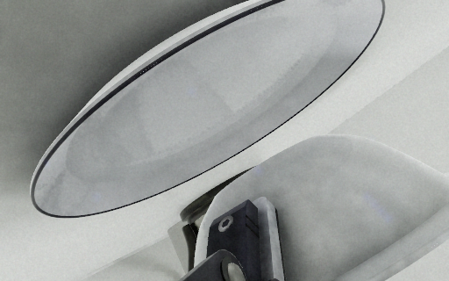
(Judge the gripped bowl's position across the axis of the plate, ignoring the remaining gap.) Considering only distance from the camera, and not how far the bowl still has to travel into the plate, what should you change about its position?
Move it farther from the camera
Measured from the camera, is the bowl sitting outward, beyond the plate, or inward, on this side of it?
Inward
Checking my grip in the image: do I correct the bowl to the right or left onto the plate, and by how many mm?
Left, 9.4 mm
